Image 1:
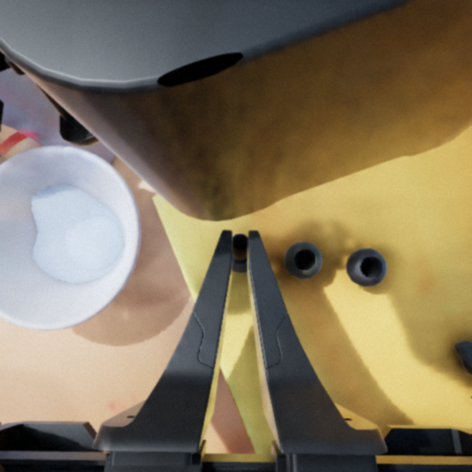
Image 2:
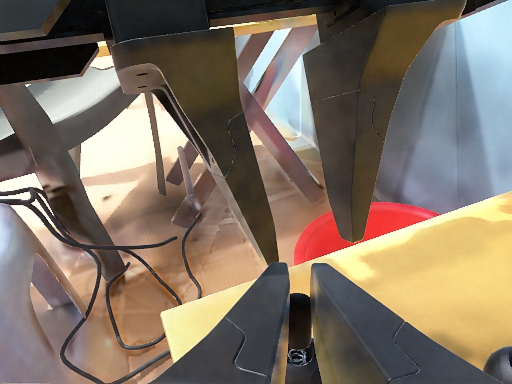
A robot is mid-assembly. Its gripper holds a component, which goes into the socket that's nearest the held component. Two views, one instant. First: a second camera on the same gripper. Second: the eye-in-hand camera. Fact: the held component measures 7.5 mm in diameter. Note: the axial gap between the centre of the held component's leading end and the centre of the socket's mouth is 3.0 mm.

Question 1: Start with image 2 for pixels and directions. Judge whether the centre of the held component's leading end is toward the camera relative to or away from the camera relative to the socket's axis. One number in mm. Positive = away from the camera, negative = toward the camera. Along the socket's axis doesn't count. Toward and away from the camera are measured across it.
0.2

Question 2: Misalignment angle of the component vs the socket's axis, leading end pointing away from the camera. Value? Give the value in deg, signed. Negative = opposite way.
-20
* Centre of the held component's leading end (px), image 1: [239, 253]
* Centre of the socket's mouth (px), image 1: [240, 253]
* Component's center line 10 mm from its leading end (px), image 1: [240, 243]
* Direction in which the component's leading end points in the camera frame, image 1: [0.00, 0.44, 0.90]
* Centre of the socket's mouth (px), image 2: [297, 350]
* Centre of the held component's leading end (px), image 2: [296, 342]
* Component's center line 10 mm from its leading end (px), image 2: [297, 308]
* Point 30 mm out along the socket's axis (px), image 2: [293, 268]
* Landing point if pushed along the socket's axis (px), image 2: [296, 349]
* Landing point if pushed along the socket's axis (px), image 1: [240, 253]

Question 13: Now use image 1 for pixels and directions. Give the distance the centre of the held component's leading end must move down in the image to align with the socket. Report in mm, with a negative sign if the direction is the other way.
0.2

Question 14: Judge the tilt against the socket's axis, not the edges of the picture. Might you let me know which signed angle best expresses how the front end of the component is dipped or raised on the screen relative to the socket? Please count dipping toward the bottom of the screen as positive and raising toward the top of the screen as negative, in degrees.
+20°

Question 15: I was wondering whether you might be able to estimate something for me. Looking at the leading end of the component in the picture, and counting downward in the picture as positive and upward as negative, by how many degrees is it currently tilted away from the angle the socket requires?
+20°
